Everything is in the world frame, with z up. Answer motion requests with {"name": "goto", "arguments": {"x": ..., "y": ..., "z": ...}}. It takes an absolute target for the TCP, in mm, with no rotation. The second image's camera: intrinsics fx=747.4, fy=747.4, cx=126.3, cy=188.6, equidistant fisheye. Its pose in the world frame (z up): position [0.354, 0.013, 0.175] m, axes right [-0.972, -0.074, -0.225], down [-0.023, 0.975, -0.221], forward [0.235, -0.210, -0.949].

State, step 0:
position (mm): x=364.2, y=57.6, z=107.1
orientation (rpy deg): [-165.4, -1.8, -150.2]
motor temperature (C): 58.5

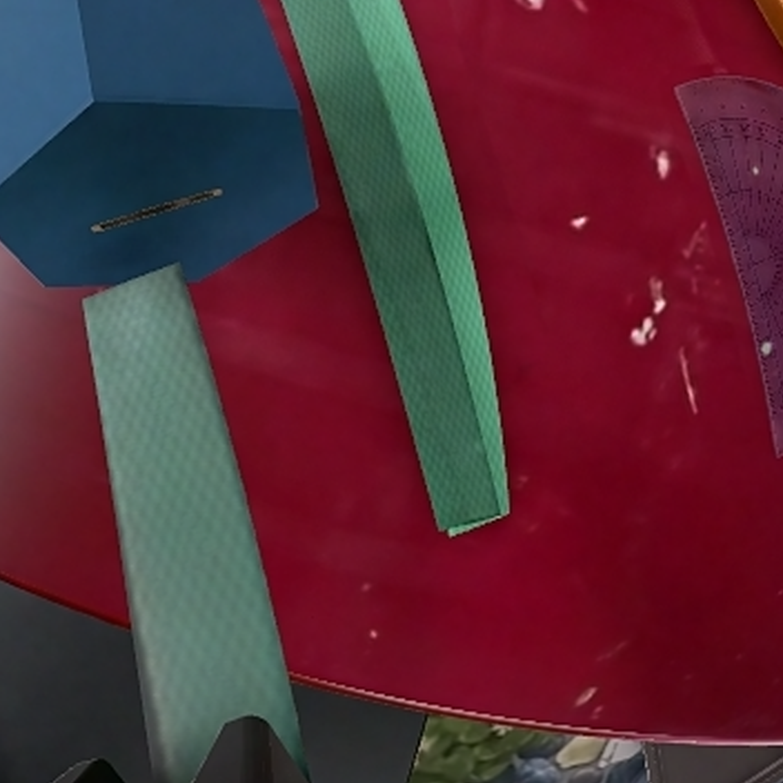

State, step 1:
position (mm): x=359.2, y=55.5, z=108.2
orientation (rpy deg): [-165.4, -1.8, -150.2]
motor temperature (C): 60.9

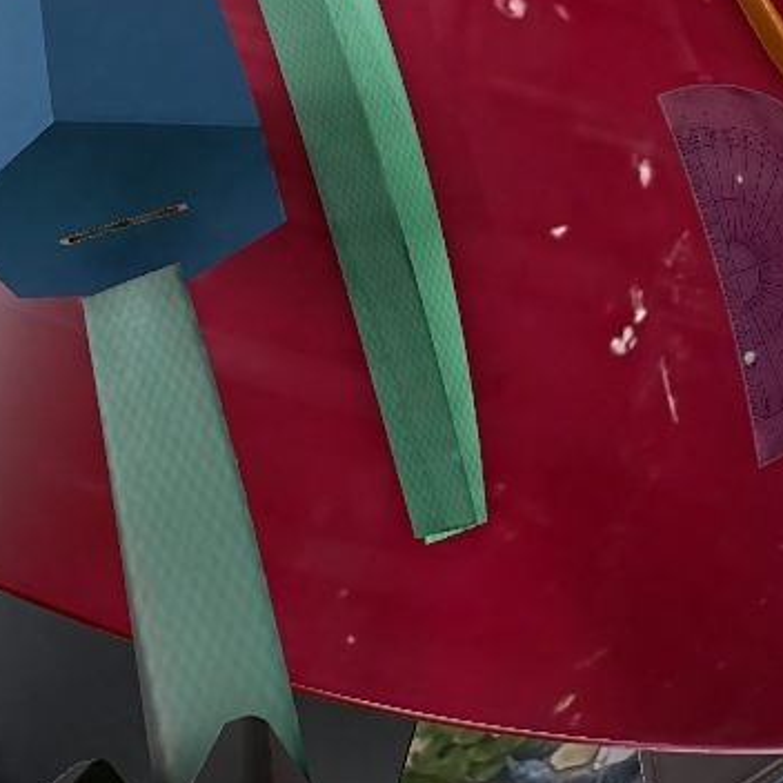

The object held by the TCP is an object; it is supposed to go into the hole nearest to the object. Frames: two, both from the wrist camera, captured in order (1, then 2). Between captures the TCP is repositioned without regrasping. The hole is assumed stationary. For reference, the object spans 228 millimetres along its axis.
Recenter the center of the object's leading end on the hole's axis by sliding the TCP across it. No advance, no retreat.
{"name": "goto", "arguments": {"x": 358.4, "y": 53.1, "z": 114.4}}
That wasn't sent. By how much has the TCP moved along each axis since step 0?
x=-5.0, y=-2.1, z=1.1
